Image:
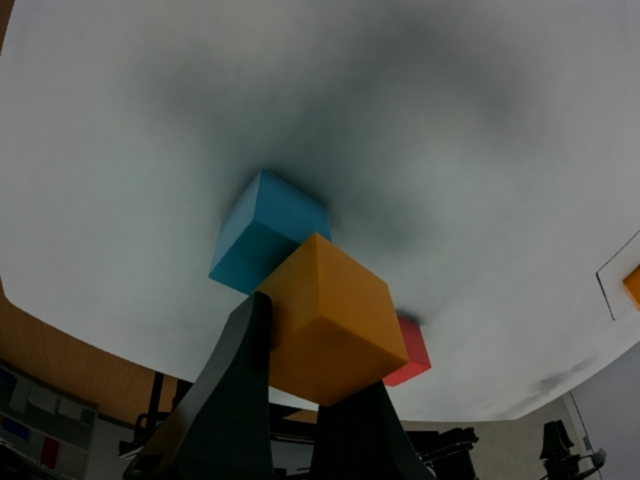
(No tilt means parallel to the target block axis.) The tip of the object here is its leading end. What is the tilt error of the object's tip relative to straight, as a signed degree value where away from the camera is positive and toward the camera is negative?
+7°
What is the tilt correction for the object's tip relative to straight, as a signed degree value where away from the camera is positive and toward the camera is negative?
-7°
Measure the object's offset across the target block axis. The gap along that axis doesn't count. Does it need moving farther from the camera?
No.
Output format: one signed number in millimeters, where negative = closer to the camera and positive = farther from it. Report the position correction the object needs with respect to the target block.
-1.3
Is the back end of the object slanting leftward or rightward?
It slants leftward.
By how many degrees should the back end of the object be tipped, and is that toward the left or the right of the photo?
2°, toward the right.
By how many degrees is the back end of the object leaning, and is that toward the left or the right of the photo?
2°, toward the left.
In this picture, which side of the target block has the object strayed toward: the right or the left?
It has strayed toward the right.
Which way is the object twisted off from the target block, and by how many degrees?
Clockwise, 3°
